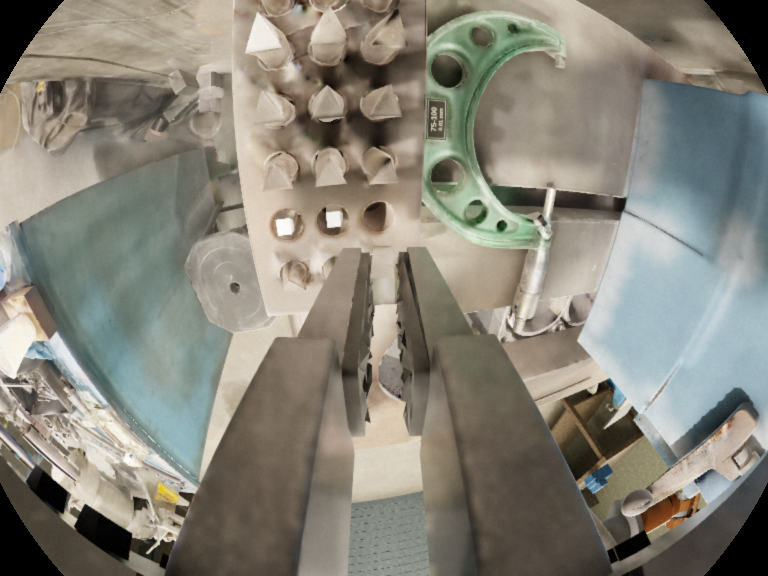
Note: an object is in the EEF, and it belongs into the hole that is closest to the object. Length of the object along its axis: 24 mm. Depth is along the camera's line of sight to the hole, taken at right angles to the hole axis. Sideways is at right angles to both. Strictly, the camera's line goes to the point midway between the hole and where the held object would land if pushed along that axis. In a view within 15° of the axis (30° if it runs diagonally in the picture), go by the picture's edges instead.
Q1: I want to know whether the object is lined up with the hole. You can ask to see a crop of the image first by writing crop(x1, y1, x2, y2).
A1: crop(300, 190, 470, 360)
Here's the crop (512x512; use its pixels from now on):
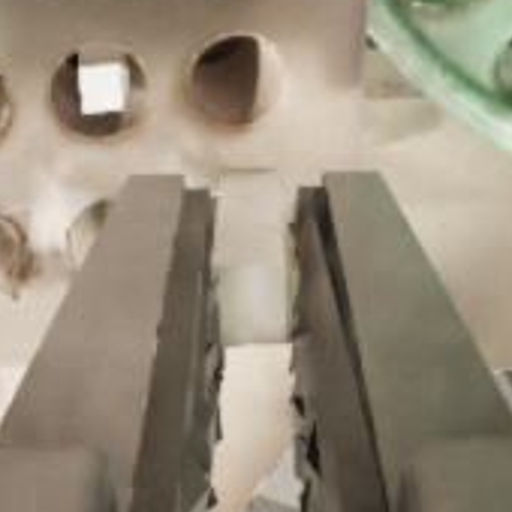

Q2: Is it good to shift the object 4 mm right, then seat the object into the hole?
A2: Not yet. Swing the object's tail end 6 degrees right and 11 degrees farther from the camera, pivoting on its leading end. Then make that move, and slide it straight in.

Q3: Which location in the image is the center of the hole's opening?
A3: [238, 83]

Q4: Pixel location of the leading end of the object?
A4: [254, 198]

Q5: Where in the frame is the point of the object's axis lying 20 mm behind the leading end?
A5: [255, 284]

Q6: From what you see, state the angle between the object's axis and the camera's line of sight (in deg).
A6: 18 degrees

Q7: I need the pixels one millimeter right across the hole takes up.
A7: 8.2

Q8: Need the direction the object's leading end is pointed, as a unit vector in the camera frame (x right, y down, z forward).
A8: [0.00, -0.41, 0.91]

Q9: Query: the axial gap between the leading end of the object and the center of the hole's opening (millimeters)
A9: 29 mm

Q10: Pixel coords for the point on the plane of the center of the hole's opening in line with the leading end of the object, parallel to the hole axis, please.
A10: [209, 98]

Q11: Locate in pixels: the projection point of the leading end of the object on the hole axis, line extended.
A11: [292, 179]

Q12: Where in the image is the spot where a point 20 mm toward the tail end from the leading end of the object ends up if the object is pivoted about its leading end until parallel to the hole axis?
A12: [305, 313]
